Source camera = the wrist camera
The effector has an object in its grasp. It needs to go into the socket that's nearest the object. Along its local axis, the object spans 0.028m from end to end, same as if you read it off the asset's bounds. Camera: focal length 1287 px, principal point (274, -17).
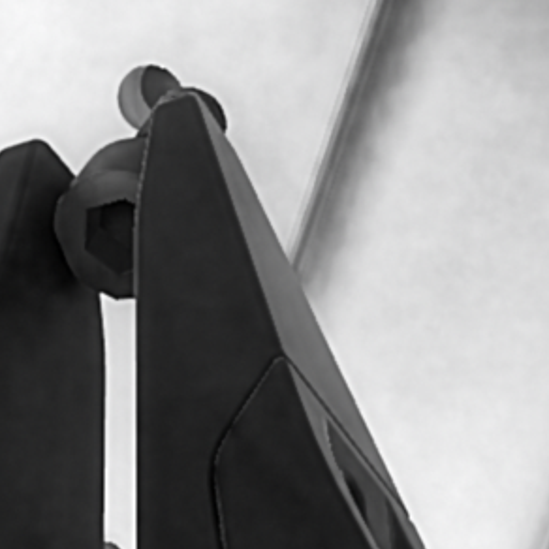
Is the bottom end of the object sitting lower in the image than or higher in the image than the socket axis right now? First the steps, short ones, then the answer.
Leading end at (190, 120), socket at (150, 99)
Gap along the axis ≈ 22.4 mm
Pushed straight in, it lands at (240, 84)
Its miss has a component of 18.3 px up in the image
Scale that way ≈ 7.76 px/mm
Offset = 18.3 / 7.76 = 2.4 mm
Answer: Higher
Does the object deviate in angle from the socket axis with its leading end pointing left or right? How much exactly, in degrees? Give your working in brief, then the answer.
Leading end at (190, 120)
20 mm back along its center line: (145, 197)
If it were straight, that would be at (131, 162)
The difference has a component of 12.6 px right
At about 10.14 px/mm, that's 12.6 / 10.14 = 1.2 mm
Its back end leans asin(1.2 / 20) = 3° that way, so its leading end points left
Answer: 3° left
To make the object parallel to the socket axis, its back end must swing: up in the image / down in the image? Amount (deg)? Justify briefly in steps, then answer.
Leading end at (190, 120)
20 mm back along its center line: (145, 197)
If it were straight, that would be at (131, 162)
The difference has a component of 34.8 px down in the image
At about 10.41 px/mm, that's 34.8 / 10.41 = 3.3 mm
Its back end leans asin(3.3 / 20) = 9° that way, so its leading end points up in the image
Answer: 9° up
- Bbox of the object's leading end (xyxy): [153, 84, 227, 155]
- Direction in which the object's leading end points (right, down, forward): [0.15, -0.26, 0.95]
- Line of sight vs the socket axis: 21°
